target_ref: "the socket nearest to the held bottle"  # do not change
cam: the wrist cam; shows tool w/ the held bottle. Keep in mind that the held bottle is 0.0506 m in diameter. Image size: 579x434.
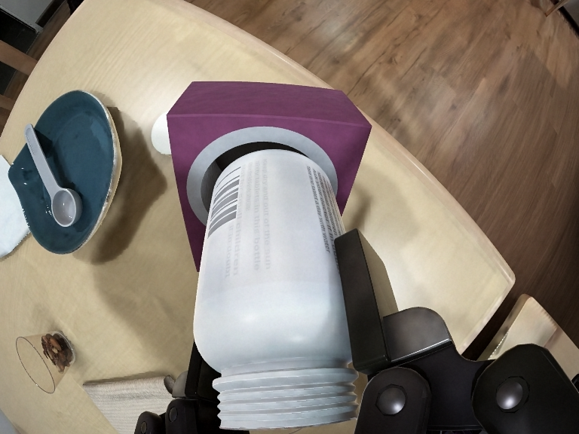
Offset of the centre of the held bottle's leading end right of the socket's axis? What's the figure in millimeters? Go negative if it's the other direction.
4.3

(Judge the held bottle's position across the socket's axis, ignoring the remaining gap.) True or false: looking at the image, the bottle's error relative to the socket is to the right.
True

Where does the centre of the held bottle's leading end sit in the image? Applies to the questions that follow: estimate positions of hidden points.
[272, 196]

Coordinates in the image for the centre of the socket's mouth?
[262, 196]

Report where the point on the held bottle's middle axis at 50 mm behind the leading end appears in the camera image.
[279, 304]

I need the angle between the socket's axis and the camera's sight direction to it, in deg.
40 degrees

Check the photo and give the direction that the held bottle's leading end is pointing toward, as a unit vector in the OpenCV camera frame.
[-0.08, -0.71, 0.69]

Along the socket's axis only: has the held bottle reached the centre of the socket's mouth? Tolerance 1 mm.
Yes

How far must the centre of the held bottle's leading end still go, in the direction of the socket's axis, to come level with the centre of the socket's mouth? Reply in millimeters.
0.6 mm

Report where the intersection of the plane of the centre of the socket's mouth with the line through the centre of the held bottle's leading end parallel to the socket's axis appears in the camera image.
[272, 195]

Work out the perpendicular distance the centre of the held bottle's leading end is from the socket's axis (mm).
4.3 mm
